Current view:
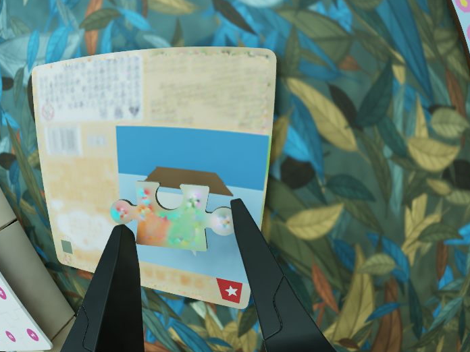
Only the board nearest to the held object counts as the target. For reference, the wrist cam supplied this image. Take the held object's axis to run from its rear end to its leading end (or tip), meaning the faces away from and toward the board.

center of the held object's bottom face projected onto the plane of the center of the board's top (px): x=200, y=186
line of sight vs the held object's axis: 19 deg
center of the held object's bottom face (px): x=172, y=215
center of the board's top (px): x=133, y=181

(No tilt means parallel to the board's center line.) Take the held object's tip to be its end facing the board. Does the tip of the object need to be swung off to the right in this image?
Yes.

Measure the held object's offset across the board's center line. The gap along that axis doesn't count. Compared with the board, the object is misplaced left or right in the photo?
Right

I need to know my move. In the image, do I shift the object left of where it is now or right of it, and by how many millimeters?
Left of it, 39.2 mm
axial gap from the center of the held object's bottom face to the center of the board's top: 39.4 mm

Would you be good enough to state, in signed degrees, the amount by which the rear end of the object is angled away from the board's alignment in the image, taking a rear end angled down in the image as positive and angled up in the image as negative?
-10°

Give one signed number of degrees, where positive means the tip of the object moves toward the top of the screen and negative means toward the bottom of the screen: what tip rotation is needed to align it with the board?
10
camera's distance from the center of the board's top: 17.2 cm
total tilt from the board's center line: 13 deg
